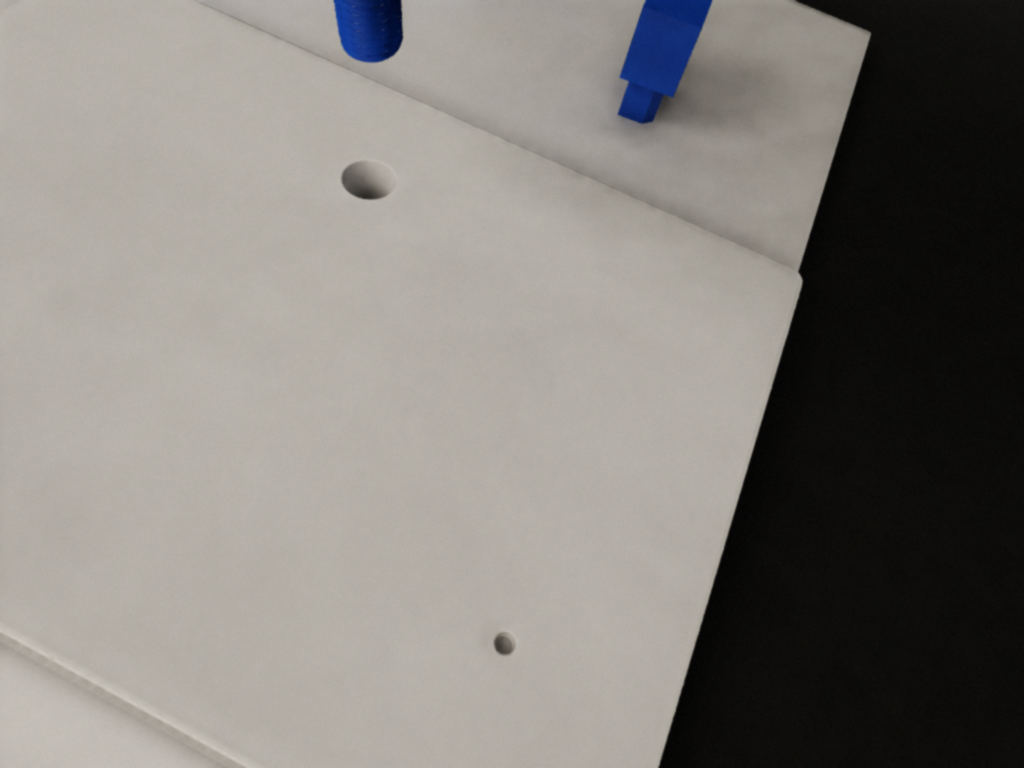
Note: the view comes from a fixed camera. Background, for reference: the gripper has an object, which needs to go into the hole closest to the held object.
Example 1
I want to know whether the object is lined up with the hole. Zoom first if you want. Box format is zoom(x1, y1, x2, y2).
zoom(180, 0, 590, 410)
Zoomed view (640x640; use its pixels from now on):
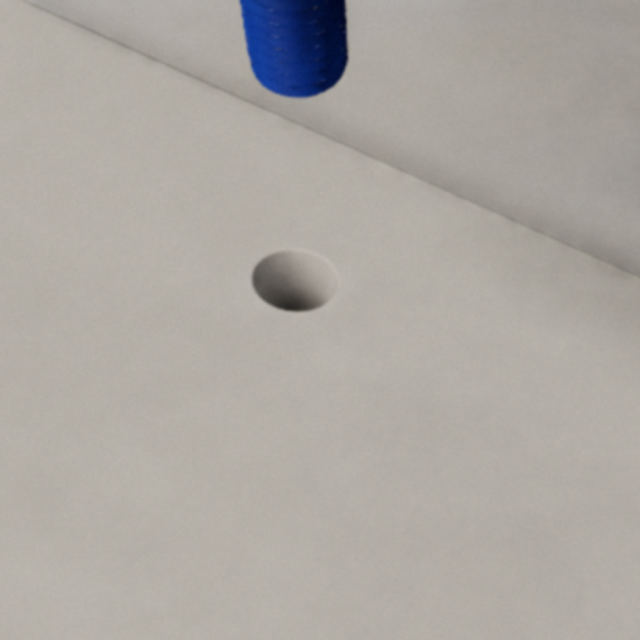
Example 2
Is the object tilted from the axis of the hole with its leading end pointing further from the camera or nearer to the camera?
further
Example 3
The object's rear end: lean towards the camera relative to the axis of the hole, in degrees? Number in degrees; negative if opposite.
13.6
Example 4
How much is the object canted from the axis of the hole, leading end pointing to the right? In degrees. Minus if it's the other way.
3.6
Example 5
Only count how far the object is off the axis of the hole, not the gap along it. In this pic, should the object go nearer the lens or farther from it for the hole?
Farther
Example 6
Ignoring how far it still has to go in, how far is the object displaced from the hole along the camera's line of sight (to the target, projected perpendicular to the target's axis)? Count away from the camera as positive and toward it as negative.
-5.9 mm
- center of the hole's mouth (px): (295, 279)
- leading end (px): (298, 57)
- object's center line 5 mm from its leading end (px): (294, 11)
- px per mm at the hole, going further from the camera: 6.7
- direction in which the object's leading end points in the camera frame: [-0.12, 0.27, 0.95]
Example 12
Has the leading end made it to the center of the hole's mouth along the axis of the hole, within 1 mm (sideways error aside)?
no
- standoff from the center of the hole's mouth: 30.7 mm
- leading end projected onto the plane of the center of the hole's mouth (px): (302, 320)
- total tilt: 14.0°
